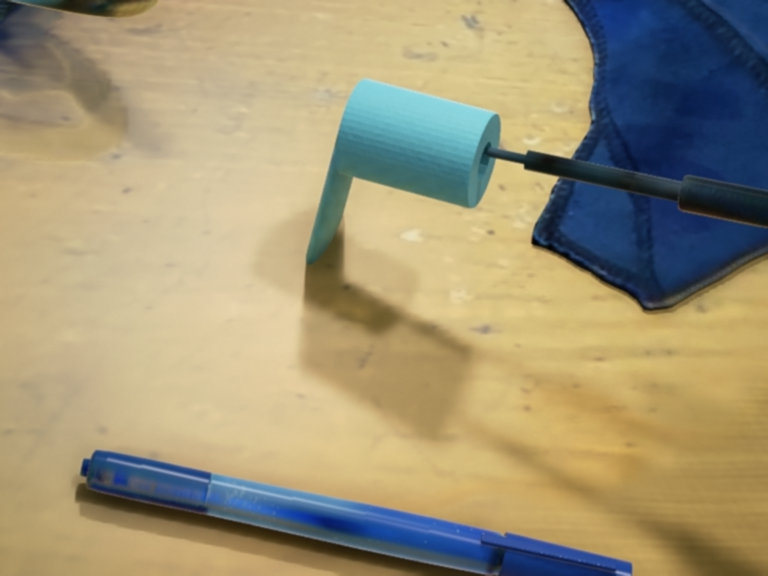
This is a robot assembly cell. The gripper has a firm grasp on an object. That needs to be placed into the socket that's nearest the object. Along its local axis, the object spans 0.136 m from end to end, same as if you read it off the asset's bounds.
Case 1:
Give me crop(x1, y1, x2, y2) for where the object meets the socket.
crop(440, 40, 620, 220)
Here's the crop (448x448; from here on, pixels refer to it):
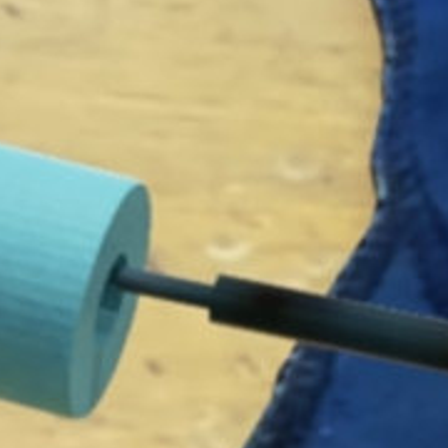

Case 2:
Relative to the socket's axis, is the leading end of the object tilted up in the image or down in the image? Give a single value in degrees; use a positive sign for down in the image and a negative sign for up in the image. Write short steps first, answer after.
Leading end at x=121, y=278
20 mm back along its center line: x=328, y=320
If it were straight, that would be at x=325, y=332
The difference has a component of 13.1 px up in the image
At about 10.83 px/mm, that's 13.1 / 10.83 = 1.2 mm
Its back end leans asin(1.2 / 20) = 3° that way, so its leading end points down in the image
Answer: +3

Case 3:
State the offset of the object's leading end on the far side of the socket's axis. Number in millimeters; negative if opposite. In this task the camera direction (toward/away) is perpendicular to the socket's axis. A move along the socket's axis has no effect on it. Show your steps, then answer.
Leading end at x=121, y=278, socket at x=110, y=301
Gap along the axis ≈ 1.5 mm
Pushed straight in, it lands at x=106, y=274
Its miss has a component of 11.5 px closer to the camera
Scale that way ≈ 2.37 px/mm
Offset = 11.5 / 2.37 = 4.9 mm
Answer: -4.9

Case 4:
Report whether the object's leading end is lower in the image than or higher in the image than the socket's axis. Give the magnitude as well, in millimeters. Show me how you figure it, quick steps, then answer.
Leading end at x=121, y=278, socket at x=110, y=301
Gap along the axis ≈ 1.5 mm
Pushed straight in, it lands at x=106, y=274
Its miss has a component of 24.6 px up in the image
Scale that way ≈ 10.69 px/mm
Offset = 24.6 / 10.69 = 2.3 mm
Answer: higher, 2.3 mm
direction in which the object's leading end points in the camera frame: [-0.95, -0.20, 0.25]
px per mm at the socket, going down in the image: 10.6
